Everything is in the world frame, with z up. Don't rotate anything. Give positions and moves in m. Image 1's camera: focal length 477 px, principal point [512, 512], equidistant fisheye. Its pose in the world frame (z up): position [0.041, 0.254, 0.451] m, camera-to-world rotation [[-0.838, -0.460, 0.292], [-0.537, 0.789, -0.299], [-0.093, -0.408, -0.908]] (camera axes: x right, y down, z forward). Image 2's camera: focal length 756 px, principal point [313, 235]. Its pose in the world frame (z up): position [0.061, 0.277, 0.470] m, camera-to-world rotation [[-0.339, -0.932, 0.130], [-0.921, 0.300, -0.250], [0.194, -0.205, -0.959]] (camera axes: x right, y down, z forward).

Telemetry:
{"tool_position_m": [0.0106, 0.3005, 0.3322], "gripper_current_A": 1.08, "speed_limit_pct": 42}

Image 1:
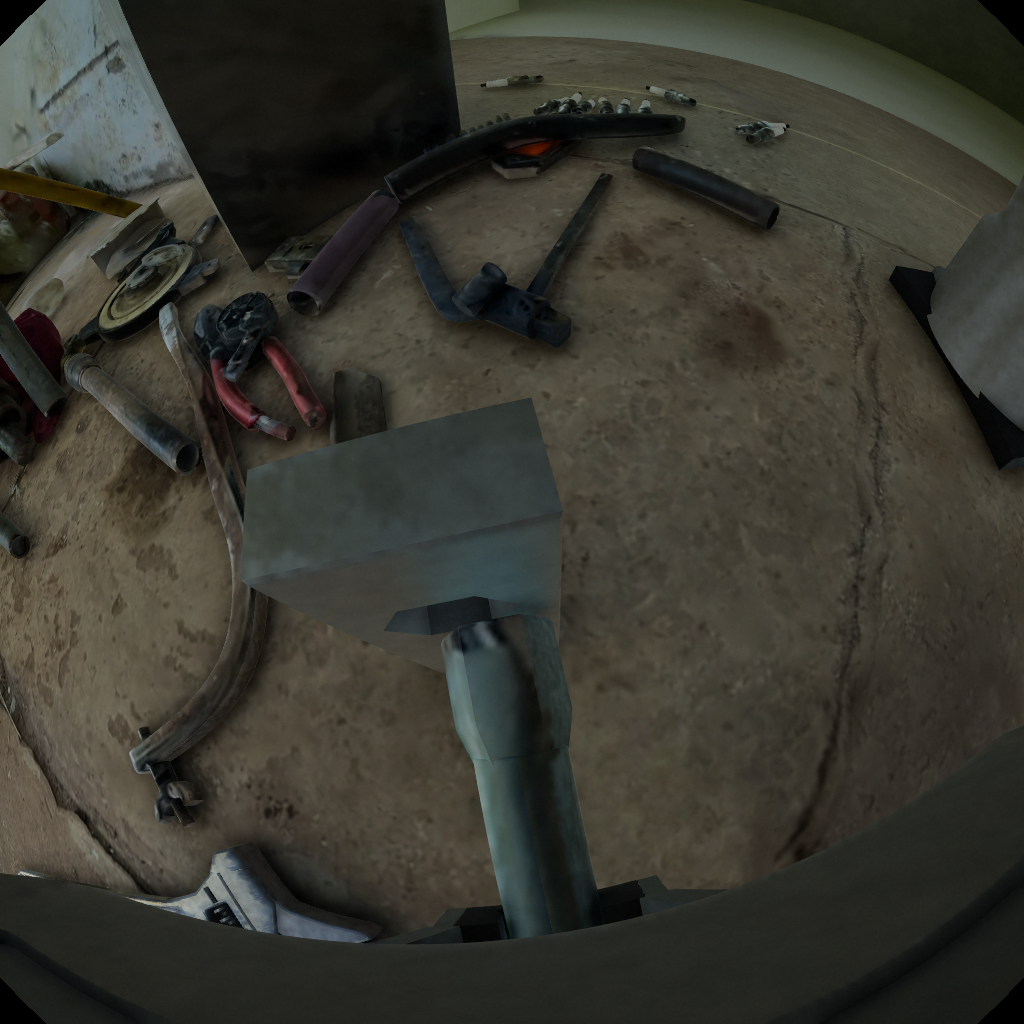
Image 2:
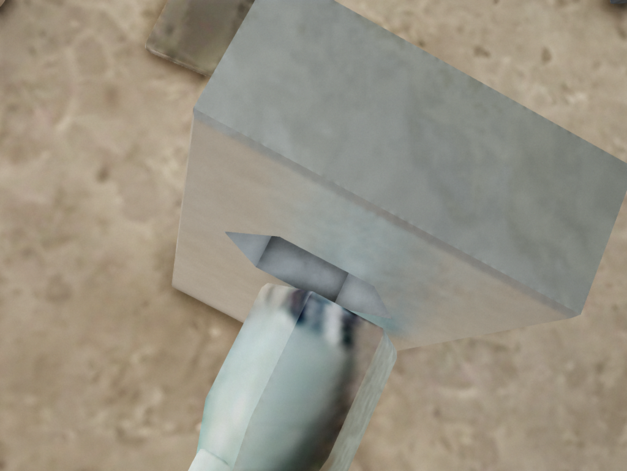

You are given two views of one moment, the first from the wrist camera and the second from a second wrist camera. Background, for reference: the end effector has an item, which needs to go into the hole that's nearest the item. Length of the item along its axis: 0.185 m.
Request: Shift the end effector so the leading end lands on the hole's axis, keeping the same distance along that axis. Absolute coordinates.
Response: [0.0165, 0.3062, 0.3439]
